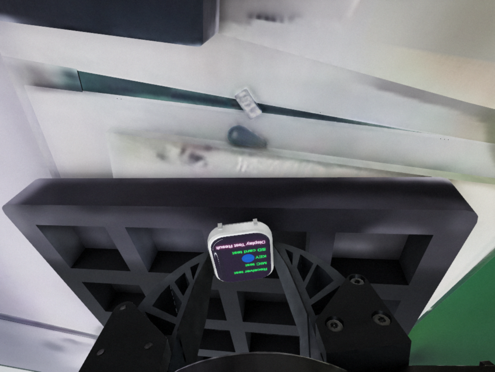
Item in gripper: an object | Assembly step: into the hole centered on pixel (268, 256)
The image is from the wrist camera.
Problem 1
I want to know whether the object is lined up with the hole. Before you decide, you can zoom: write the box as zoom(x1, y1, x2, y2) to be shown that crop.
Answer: zoom(130, 70, 390, 330)
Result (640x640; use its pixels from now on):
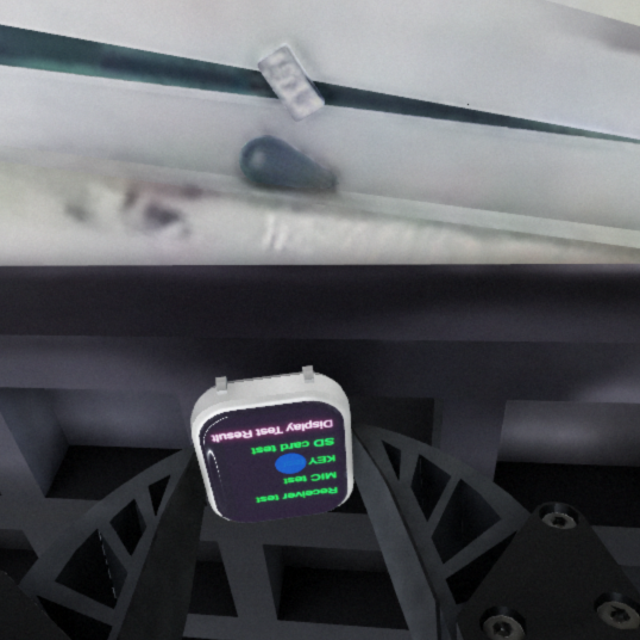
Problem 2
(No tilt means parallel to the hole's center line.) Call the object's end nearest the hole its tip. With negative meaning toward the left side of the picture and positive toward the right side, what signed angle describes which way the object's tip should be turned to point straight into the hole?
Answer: +12°
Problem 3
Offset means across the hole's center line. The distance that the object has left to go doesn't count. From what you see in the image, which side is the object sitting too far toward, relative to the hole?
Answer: The left
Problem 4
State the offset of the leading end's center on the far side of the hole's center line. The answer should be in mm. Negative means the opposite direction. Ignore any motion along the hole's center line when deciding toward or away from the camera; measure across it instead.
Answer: -24
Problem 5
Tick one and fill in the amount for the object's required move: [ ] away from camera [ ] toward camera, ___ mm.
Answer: Away from camera, 24 mm
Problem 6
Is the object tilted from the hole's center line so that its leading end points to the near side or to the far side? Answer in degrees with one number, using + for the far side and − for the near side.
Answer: 2
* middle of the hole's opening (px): [339, 459]
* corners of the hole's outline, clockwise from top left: [230, 392], [445, 397], [435, 517], [254, 508]
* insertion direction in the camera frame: [0.11, -0.61, 0.78]
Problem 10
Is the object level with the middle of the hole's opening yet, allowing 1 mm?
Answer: no
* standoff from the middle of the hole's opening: 12 mm
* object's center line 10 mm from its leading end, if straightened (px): [268, 463]
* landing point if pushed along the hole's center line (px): [280, 394]
